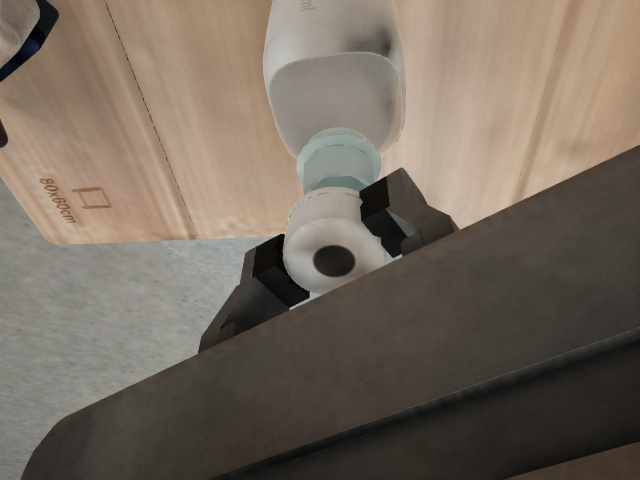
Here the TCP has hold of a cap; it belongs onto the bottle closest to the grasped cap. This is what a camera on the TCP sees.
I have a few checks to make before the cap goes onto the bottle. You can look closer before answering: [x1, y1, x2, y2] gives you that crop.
[250, 80, 450, 280]
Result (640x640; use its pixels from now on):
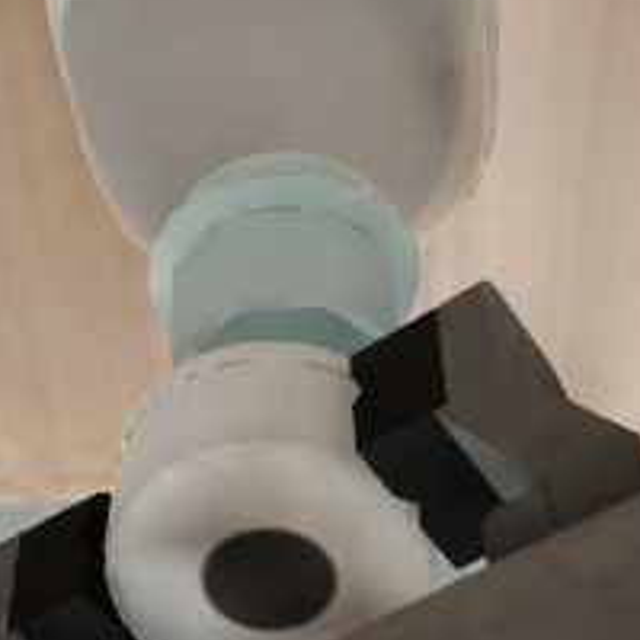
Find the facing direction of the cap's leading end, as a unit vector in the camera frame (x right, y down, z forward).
[0.04, -0.63, 0.78]
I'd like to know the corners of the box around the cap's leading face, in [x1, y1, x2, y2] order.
[118, 338, 428, 584]
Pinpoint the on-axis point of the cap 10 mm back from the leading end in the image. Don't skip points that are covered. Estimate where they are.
(271, 530)
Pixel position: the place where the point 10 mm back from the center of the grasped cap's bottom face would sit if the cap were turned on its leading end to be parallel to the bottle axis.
(274, 545)
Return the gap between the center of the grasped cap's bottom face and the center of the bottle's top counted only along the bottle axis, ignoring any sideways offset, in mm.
15
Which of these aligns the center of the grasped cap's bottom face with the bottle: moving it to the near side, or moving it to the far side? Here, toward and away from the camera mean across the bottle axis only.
Far side
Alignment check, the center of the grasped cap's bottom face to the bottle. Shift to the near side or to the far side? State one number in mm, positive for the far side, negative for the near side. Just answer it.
+3
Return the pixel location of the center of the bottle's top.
(287, 381)
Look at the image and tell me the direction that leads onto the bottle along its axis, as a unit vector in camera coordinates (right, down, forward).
[0.00, -0.77, 0.63]
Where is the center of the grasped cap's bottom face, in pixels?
(273, 468)
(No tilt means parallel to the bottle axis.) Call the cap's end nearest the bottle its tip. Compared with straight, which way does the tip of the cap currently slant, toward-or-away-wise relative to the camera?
Away from the camera
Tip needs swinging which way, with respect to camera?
Toward the camera.
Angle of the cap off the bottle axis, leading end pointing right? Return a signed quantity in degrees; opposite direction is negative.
+2
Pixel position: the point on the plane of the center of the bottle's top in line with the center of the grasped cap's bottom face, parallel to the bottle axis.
(271, 364)
